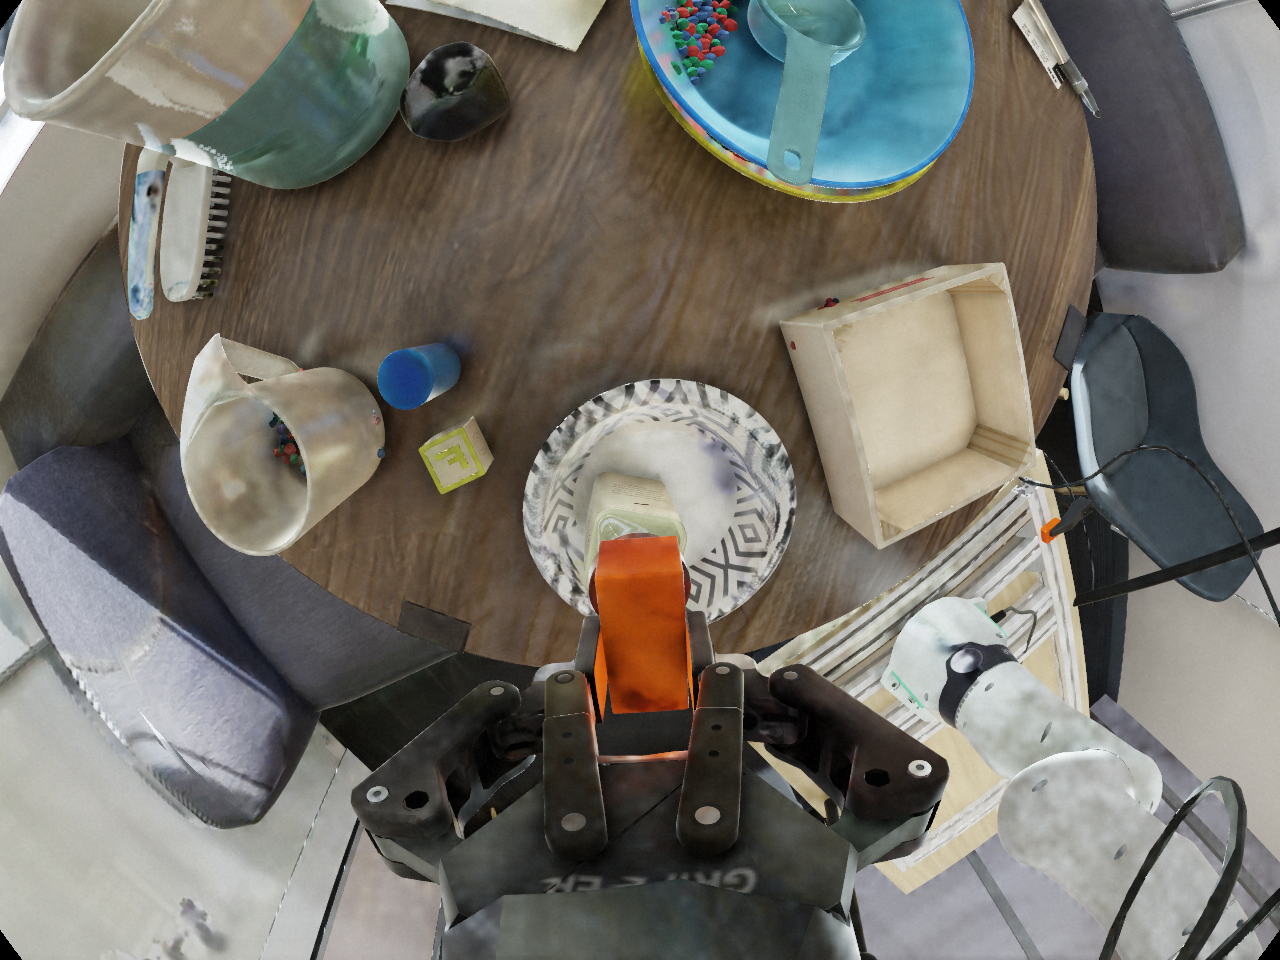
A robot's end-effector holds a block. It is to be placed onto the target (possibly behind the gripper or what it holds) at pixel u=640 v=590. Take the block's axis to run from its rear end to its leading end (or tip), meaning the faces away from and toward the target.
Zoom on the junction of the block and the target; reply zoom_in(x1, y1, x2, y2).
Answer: zoom_in(530, 490, 760, 720)
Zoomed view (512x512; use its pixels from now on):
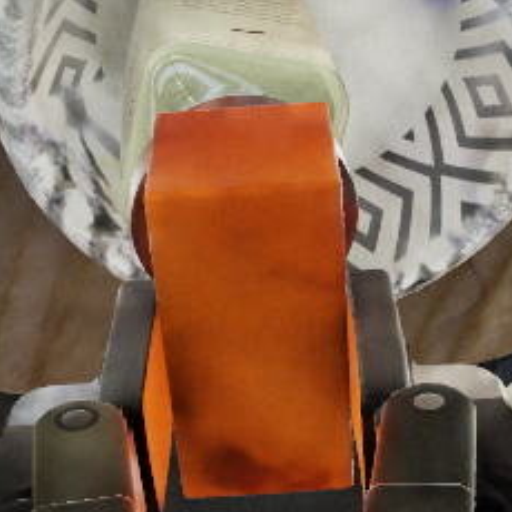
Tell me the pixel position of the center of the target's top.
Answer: (246, 224)
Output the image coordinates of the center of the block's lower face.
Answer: (253, 258)
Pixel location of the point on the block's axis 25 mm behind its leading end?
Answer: (256, 341)
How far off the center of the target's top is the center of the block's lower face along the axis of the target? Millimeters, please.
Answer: 18.4 mm
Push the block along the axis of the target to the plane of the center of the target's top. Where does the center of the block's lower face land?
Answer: (243, 209)
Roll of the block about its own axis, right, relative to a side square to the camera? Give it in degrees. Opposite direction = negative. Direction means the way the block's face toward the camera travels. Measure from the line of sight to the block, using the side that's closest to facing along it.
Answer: -2.6
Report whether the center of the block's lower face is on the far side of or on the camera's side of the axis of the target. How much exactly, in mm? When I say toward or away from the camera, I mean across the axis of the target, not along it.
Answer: Camera's side, 3.2 mm
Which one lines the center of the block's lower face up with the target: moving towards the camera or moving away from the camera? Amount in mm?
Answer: Away, 3.2 mm
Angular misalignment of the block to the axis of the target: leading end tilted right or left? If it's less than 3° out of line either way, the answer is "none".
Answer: Right
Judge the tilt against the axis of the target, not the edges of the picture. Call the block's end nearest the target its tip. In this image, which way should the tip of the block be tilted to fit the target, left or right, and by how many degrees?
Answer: Left, 5.2 degrees
